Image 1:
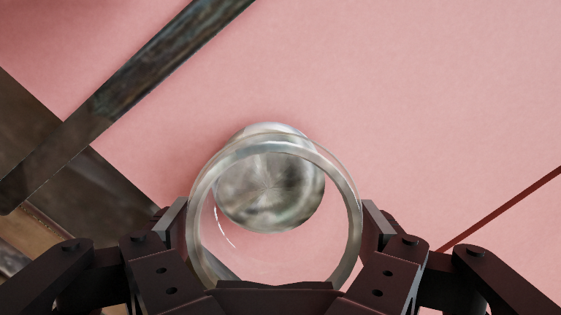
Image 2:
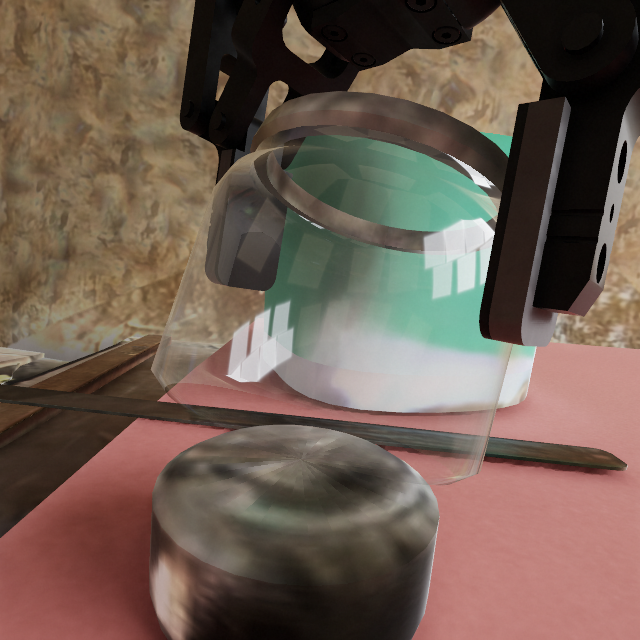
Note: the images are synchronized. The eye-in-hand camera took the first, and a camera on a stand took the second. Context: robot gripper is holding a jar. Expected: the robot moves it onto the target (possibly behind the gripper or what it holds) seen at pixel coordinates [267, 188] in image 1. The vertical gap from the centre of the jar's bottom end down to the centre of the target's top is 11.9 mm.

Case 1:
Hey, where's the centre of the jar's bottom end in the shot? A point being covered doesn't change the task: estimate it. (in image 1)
(275, 203)

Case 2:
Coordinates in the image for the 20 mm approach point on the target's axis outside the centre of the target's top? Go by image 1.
(265, 203)

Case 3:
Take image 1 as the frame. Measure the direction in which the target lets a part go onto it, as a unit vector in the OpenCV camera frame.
[0.00, -0.33, 0.95]

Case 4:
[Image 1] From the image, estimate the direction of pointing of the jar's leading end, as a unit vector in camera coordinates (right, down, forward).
[0.00, -0.02, 1.00]

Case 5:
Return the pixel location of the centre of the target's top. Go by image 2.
(300, 460)

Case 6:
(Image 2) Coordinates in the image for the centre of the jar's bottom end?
(310, 425)

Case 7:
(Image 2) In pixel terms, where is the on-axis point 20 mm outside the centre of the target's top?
(308, 384)

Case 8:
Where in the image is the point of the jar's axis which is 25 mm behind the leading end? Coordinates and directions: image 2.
(340, 325)

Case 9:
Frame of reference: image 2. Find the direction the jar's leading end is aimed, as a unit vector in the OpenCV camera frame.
[-0.29, 0.95, -0.10]

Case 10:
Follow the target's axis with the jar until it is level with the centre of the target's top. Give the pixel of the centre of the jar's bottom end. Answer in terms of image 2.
(305, 472)

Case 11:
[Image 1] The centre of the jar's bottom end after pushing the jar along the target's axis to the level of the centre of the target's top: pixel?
(276, 194)

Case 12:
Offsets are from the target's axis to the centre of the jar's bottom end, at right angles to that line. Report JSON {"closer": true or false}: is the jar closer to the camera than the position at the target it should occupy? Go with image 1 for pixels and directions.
{"closer": false}

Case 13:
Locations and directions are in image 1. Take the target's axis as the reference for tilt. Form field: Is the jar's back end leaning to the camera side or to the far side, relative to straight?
The back end leans 18° to the camera side.

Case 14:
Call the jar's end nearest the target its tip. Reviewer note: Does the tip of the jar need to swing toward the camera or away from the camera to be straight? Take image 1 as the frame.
The tip needs to swing 18° toward the camera.

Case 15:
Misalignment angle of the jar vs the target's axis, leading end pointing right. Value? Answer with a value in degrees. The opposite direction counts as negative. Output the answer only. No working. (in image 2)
-12

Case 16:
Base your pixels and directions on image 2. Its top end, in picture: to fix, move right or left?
left

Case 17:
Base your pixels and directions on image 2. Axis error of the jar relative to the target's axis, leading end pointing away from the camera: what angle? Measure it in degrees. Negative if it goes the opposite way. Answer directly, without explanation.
-13
